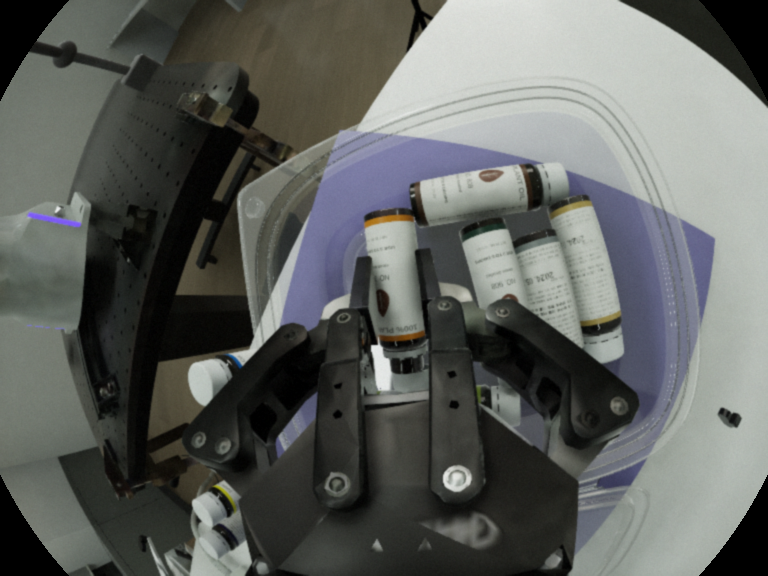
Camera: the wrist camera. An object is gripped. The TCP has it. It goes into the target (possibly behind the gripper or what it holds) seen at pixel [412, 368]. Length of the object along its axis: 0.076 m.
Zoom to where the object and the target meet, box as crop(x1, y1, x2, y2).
crop(350, 240, 500, 390)
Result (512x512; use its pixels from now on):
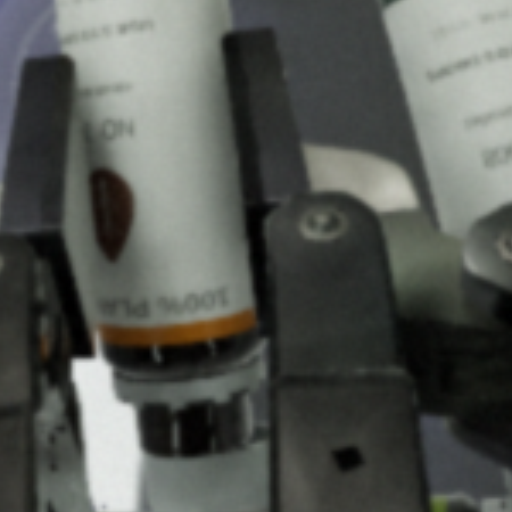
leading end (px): x=195, y=440
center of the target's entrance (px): x=213, y=438
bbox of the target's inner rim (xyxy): [154, 424, 273, 453]
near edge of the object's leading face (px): x=197, y=458
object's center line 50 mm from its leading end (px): x=153, y=91
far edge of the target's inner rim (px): x=211, y=426
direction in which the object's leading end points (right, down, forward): [0.13, 0.99, 0.03]
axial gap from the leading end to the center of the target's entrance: 1.3 mm
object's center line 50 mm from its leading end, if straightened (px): x=156, y=93
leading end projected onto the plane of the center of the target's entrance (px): x=196, y=448

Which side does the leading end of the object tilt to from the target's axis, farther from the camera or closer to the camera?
farther

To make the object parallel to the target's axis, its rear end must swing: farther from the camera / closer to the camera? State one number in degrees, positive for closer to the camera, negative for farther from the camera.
-6

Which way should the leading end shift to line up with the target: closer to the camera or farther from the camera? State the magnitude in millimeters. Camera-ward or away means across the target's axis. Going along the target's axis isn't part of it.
Hard to tell from this view: probably between 1.0 mm farther and 12.0 mm farther. I'd look again from closer, or from another side.
